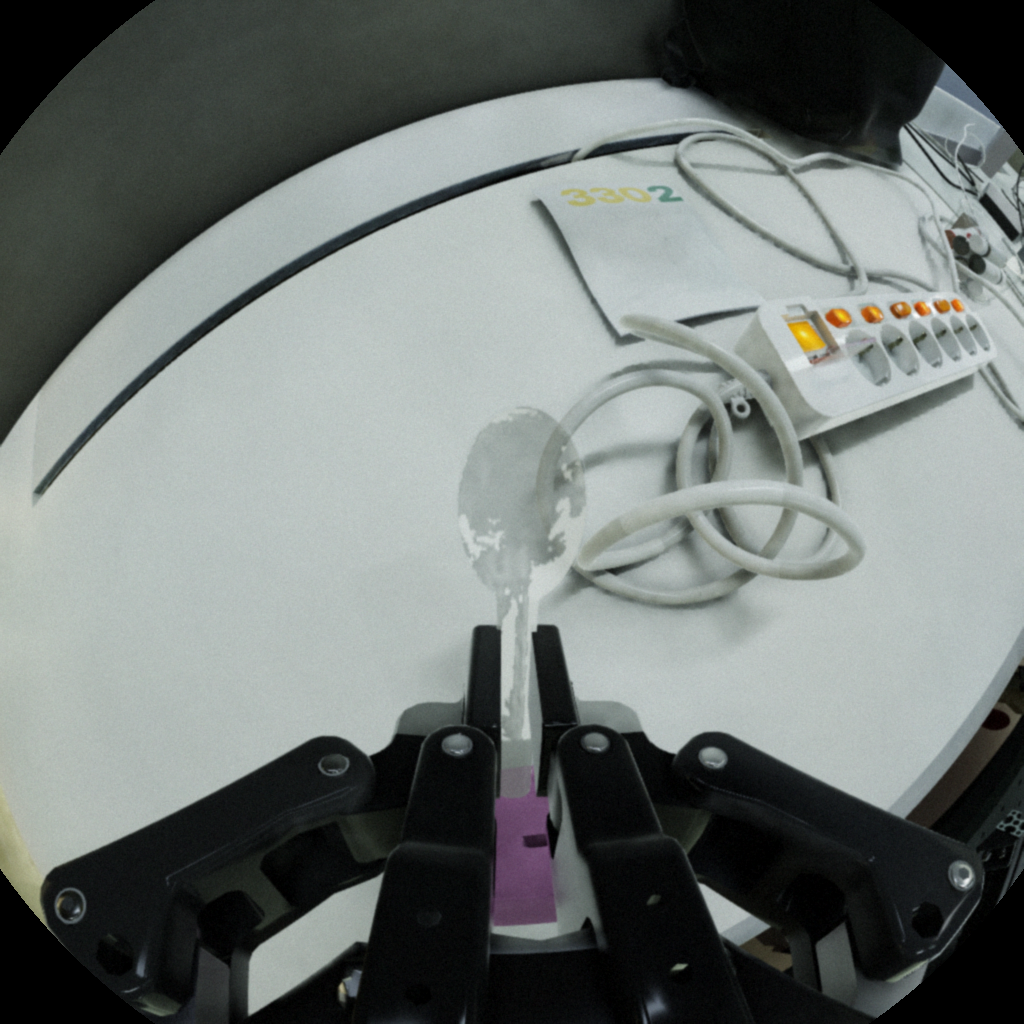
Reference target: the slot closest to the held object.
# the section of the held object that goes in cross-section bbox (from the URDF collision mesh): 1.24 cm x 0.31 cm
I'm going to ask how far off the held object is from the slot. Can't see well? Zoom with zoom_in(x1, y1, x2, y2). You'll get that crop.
zoom_in(430, 680, 620, 870)
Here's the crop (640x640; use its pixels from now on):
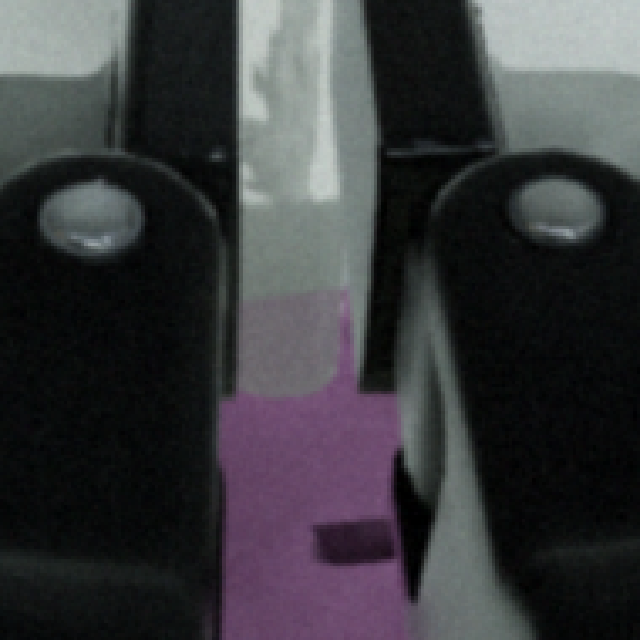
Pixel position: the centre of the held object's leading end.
[269, 390]
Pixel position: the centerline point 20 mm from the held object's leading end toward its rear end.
[276, 268]
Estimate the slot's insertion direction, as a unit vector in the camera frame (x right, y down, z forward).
[0.20, 0.93, 0.29]
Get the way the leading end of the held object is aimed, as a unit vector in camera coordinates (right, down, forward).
[-0.03, 0.95, 0.30]
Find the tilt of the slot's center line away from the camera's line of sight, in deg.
30
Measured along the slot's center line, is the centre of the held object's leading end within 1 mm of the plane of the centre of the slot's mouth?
no
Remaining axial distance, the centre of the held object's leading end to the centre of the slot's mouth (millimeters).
35 mm
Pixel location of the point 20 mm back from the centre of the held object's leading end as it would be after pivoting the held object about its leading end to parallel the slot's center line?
[223, 270]
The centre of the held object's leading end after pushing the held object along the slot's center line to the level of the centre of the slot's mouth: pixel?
[333, 545]
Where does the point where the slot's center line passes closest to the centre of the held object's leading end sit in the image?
[323, 383]
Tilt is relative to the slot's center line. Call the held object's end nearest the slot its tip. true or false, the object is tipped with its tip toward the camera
false
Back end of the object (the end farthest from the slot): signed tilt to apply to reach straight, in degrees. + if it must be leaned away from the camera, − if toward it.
4°
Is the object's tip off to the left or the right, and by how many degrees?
The left, 13°
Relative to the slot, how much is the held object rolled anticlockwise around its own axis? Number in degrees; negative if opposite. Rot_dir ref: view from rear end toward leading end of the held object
-7
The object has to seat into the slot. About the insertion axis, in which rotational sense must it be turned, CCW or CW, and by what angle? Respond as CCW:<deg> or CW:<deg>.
CCW:7
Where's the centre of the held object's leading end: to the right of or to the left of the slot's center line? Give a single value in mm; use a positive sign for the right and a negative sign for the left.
-5
